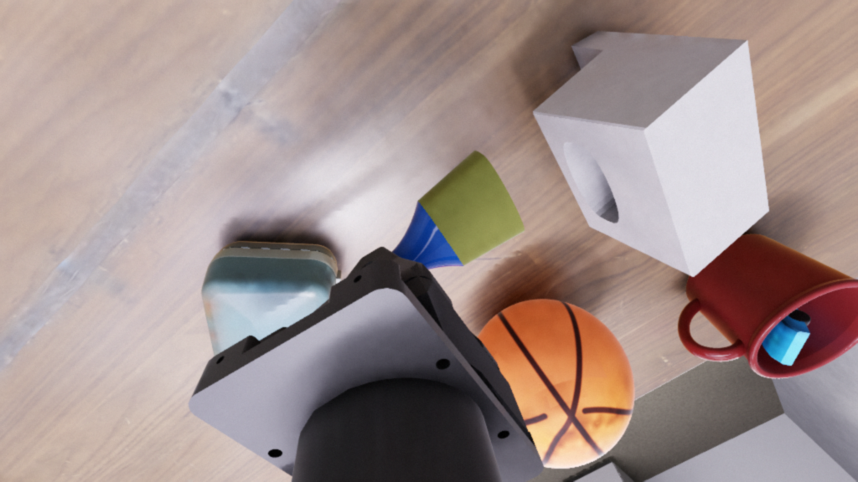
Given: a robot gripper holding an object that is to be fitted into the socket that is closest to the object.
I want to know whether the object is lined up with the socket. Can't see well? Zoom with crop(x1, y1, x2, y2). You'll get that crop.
crop(300, 0, 670, 370)
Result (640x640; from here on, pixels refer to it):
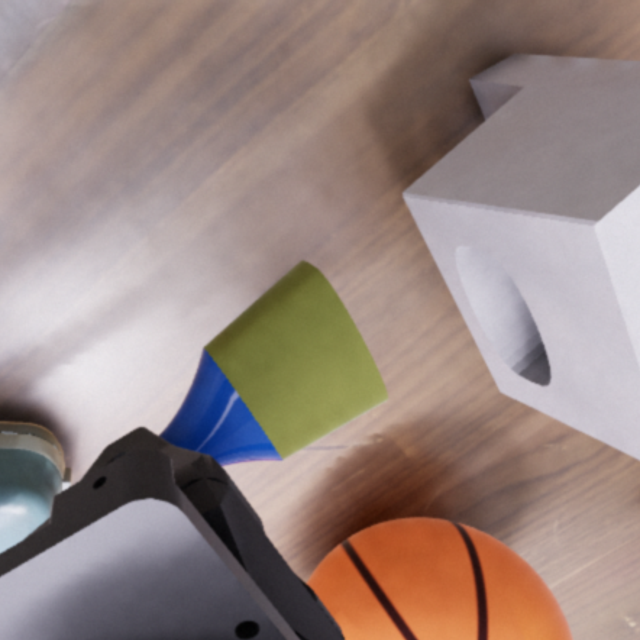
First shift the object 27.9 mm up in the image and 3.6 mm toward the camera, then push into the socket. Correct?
No. That move goes the wrong way. Swing the object's back end 5° down in the image, pivoting on its leading end. Shift the object 27.9 mm down in the image and 3.6 mm toward the camera. Then slide it straight in.
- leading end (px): (345, 333)
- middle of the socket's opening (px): (503, 319)
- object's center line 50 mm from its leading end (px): (214, 430)
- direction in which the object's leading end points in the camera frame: [0.81, -0.59, 0.01]
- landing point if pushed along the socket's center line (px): (436, 255)
